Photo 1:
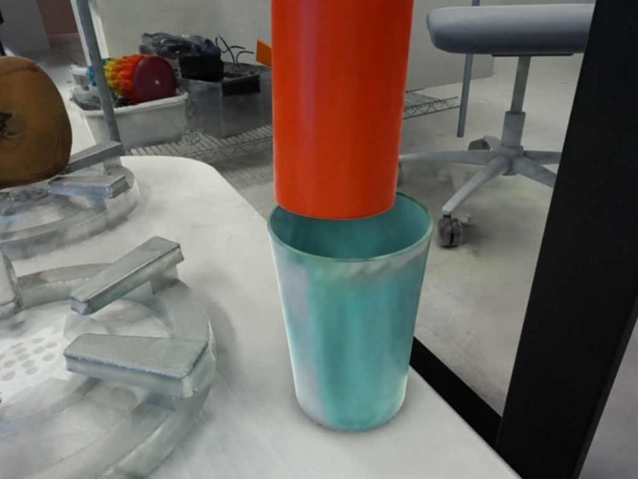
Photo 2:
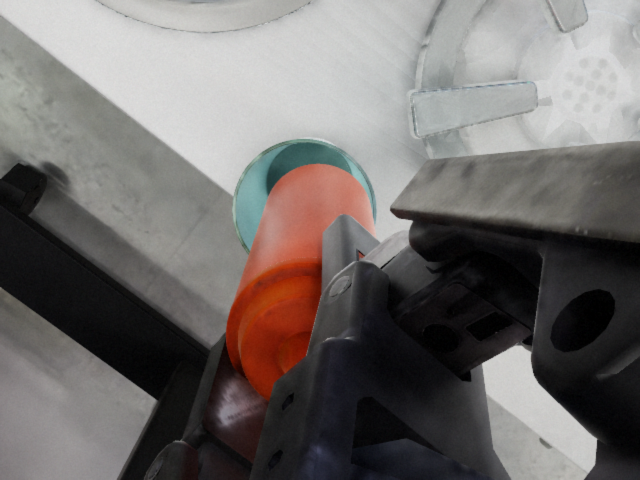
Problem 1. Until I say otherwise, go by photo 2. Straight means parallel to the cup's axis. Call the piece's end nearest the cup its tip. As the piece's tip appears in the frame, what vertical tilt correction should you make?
Tip tilted down

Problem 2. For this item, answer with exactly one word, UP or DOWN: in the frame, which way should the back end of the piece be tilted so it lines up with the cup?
UP

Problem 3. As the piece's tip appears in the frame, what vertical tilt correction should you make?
Tip tilted down

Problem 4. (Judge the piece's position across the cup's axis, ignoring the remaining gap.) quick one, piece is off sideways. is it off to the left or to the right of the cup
to the right
